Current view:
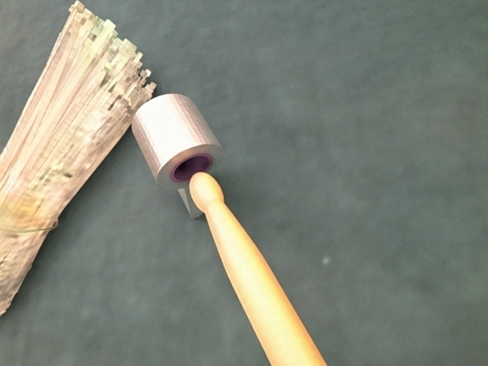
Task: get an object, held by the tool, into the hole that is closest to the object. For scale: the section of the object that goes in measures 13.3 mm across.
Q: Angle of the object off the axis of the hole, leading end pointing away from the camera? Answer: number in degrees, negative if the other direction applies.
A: 9
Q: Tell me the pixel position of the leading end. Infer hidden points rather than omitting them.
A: (196, 175)
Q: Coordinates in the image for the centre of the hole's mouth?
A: (192, 168)
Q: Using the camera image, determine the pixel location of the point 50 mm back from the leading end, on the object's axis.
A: (247, 269)
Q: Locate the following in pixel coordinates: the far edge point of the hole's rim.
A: (196, 176)
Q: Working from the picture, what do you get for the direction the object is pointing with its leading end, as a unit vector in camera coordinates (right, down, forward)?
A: [-0.47, -0.73, 0.50]
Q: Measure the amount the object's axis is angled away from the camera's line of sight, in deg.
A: 54°
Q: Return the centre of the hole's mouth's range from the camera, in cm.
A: 13.0 cm
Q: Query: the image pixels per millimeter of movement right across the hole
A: 2.1
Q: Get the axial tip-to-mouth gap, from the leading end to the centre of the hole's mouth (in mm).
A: 4.3 mm
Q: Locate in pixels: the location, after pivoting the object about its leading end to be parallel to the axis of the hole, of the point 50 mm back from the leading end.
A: (250, 271)
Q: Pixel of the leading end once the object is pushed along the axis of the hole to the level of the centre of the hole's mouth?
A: (193, 168)
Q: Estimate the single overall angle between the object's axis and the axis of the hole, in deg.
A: 9°
